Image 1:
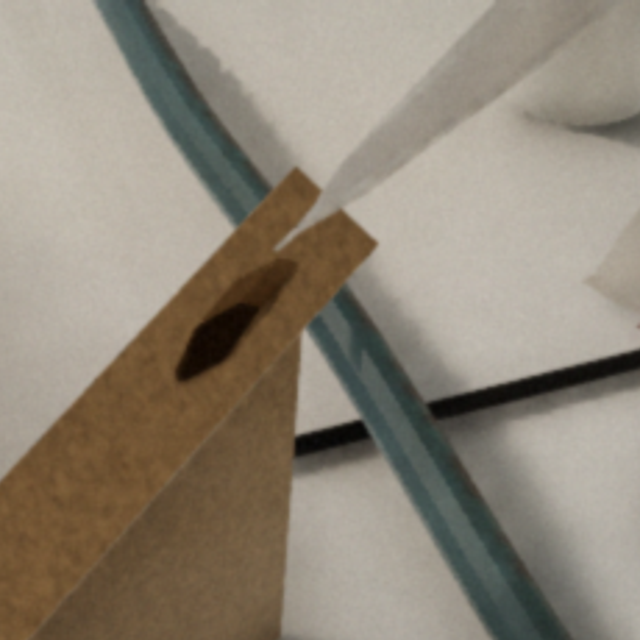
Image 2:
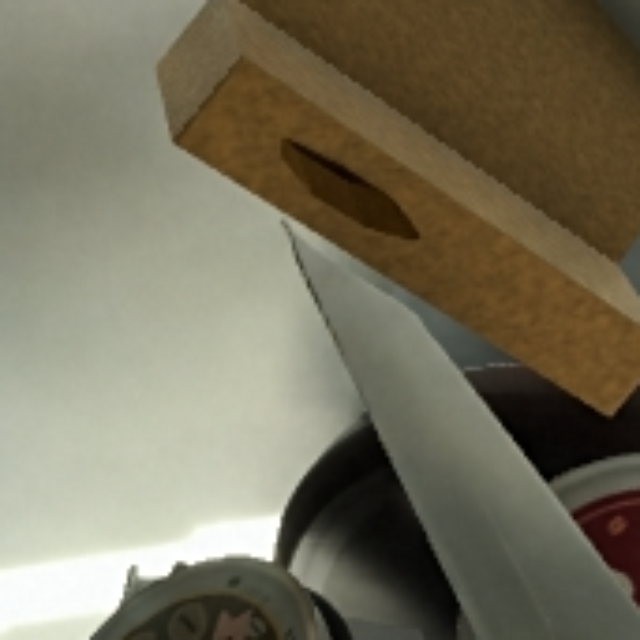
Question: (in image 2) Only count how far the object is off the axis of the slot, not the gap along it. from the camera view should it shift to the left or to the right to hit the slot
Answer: to the right
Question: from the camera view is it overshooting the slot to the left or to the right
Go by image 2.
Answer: to the left
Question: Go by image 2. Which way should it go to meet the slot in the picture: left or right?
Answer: Right
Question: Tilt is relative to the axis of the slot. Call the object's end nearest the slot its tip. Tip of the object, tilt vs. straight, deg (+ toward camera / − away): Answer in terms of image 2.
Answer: -2°
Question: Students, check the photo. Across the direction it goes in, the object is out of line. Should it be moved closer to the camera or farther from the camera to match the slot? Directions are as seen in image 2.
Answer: Farther
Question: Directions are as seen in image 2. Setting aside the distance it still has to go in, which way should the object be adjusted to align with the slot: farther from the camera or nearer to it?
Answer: Farther
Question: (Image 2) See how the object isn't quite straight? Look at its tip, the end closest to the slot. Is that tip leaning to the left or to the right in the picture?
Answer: Left
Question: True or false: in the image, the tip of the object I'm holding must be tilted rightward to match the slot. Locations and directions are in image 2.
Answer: True
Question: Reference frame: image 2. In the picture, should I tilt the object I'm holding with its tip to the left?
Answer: No
